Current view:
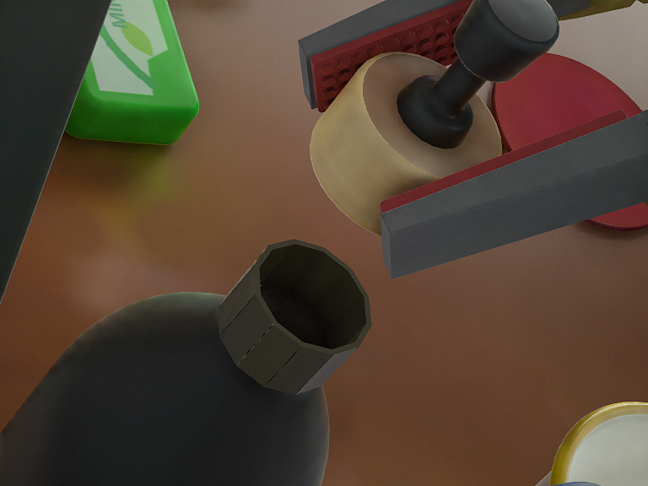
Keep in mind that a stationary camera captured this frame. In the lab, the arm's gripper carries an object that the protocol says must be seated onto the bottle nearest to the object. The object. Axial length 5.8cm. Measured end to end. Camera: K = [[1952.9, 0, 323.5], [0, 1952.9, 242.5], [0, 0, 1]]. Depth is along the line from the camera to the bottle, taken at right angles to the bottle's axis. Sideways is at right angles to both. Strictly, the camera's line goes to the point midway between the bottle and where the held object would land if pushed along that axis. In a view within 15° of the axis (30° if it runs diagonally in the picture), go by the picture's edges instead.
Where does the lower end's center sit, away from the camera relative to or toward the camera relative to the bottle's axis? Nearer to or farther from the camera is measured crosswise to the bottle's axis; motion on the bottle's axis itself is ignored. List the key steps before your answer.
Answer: Lower end at (380,176), bottle at (313,296)
Gap along the axis ≈ 35.1 mm
Pushed straight on, it lands at (305,262)
Its miss has a component of 19.9 px away from the camera
Scale that way ≈ 2.94 px/mm
Offset = 19.9 / 2.94 = 6.8 mm
Final answer: Away

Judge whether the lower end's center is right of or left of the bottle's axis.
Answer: Left

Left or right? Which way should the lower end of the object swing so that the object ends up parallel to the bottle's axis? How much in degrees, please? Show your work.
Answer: Lower end at (380,176)
50 mm back along its center line: (501,34)
If it were straight, that would be at (503,36)
The difference has a component of 3.4 px left
At about 4.85 px/mm, that's 3.4 / 4.85 = 0.7 mm
Its upper end leans asin(0.7 / 50) = 1° that way, so its lower end points right
Final answer: Left, 1°
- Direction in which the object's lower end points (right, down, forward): [-0.48, 0.56, 0.67]
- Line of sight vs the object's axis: 50°
